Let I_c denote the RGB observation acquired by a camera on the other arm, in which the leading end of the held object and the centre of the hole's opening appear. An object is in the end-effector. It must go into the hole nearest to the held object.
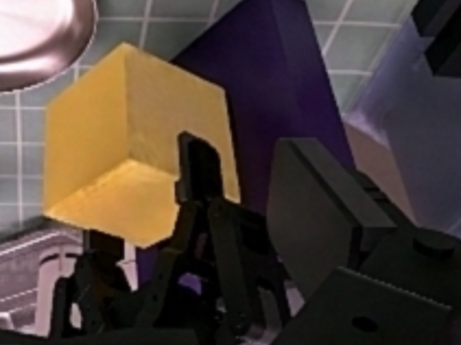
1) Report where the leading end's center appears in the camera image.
[184, 169]
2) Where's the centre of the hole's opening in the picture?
[194, 175]
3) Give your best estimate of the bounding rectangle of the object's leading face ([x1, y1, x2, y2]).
[138, 88, 242, 249]
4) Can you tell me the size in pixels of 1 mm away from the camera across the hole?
1.1
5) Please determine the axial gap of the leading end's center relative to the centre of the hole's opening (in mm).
9.6 mm
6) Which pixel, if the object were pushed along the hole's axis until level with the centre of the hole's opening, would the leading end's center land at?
[197, 174]
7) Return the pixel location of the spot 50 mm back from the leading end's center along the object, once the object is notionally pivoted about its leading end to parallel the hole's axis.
[109, 143]
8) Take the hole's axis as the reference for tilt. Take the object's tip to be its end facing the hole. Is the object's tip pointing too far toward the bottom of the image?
Yes
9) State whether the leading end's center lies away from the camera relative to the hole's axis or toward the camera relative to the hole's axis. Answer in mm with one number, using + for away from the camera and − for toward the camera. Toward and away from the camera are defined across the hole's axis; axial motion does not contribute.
-2.8
